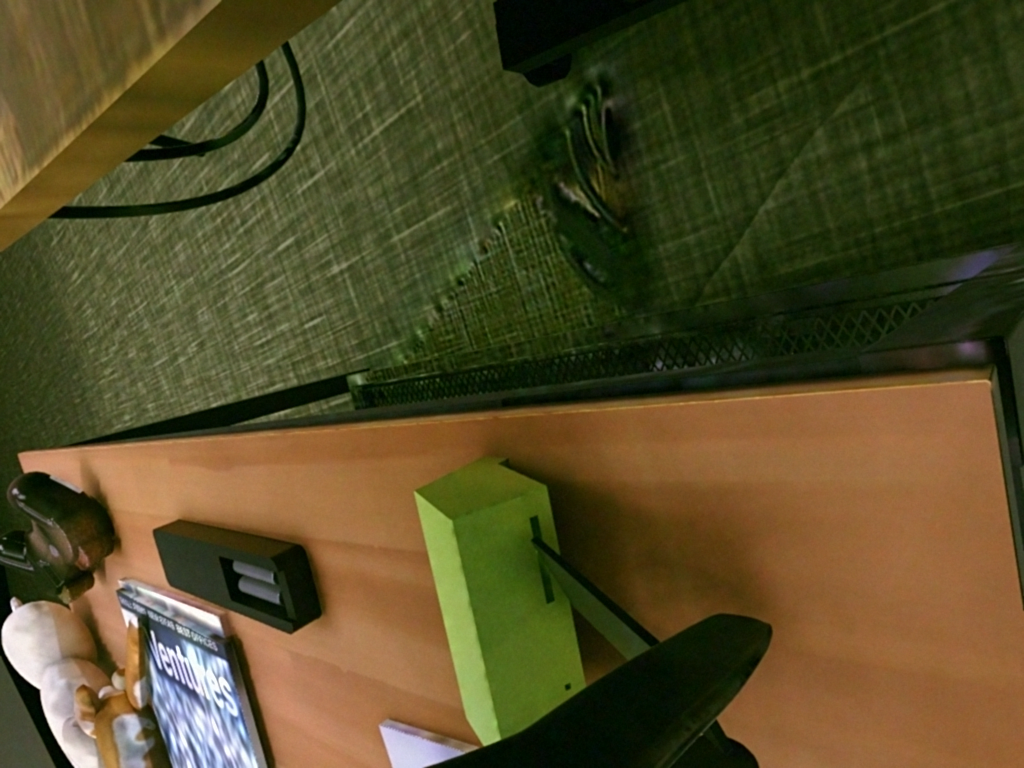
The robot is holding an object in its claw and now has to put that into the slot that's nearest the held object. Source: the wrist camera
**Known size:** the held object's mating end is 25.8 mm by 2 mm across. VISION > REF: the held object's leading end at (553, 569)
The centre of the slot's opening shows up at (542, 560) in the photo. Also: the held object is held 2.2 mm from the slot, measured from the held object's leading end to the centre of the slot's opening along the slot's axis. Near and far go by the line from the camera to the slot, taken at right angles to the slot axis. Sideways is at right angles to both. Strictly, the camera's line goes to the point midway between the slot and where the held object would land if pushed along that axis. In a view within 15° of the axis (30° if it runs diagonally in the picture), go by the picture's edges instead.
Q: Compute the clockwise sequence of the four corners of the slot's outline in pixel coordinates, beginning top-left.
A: (529, 518), (537, 514), (554, 600), (546, 604)

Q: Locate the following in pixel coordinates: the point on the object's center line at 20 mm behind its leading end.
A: (586, 600)

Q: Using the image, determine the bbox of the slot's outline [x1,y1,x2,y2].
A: [529, 514, 554, 604]

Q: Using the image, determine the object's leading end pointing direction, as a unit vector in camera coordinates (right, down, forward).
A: [-0.36, -0.11, 0.93]

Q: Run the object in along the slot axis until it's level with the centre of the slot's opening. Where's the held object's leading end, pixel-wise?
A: (549, 567)

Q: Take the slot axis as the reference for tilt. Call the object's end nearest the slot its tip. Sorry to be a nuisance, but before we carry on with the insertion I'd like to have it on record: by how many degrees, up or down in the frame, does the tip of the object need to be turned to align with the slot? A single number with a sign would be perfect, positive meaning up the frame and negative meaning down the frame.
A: -4°

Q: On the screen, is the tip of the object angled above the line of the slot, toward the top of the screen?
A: Yes

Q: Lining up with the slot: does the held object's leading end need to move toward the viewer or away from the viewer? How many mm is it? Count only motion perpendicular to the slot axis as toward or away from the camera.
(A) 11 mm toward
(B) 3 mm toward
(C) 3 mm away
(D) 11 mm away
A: B

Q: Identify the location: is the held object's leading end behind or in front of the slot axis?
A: Behind

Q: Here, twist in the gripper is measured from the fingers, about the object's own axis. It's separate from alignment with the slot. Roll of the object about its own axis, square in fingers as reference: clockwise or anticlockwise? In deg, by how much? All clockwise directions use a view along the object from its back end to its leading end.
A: 7° anticlockwise

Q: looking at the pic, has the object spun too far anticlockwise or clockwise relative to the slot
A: anticlockwise

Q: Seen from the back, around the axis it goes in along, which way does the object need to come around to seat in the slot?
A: Clockwise
